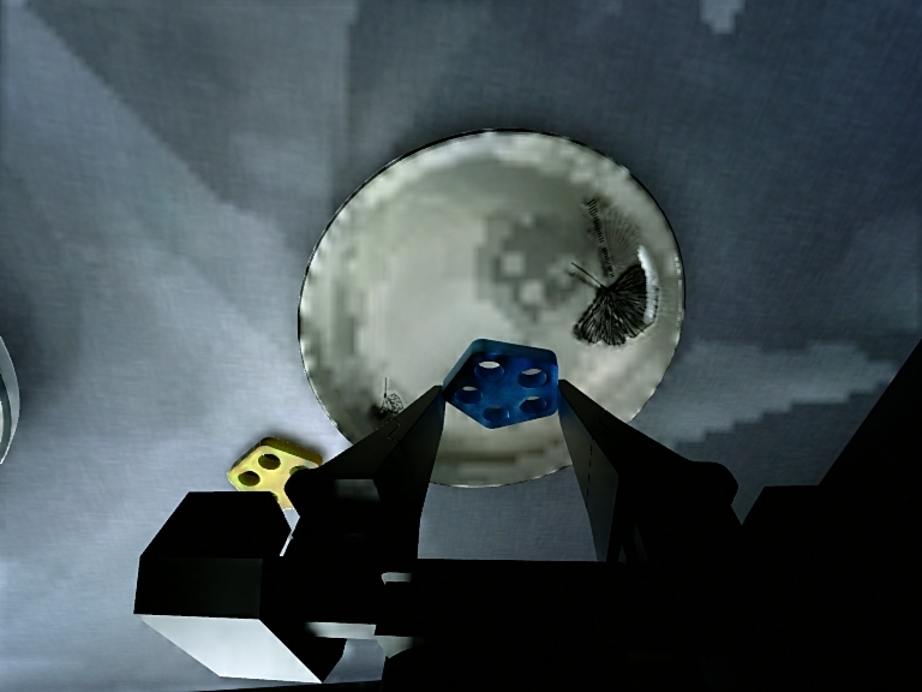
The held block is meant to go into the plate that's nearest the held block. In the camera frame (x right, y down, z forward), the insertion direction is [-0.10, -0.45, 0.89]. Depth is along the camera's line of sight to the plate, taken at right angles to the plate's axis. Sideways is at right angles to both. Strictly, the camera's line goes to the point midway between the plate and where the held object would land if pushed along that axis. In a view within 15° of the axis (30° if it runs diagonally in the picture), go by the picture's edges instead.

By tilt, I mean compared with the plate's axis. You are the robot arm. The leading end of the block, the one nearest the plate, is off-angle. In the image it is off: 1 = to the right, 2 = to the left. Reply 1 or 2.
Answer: 1
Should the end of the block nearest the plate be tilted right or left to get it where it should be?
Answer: left
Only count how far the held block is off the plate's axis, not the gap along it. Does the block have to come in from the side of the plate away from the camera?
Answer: Yes
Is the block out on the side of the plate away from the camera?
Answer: Yes
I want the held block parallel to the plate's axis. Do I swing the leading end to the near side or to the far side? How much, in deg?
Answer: 13.2° to the far side
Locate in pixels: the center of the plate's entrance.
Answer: (498, 348)
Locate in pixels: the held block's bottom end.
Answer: (502, 379)
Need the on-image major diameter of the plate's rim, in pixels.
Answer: 383
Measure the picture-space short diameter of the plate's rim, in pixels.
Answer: 339
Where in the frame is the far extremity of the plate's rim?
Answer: (546, 473)
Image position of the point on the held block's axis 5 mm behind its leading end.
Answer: (502, 388)
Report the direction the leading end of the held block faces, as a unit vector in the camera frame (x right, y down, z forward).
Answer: [0.06, -0.69, 0.72]
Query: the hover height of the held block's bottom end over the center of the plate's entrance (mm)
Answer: 10.2
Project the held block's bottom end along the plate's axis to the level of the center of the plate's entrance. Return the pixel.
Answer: (498, 368)
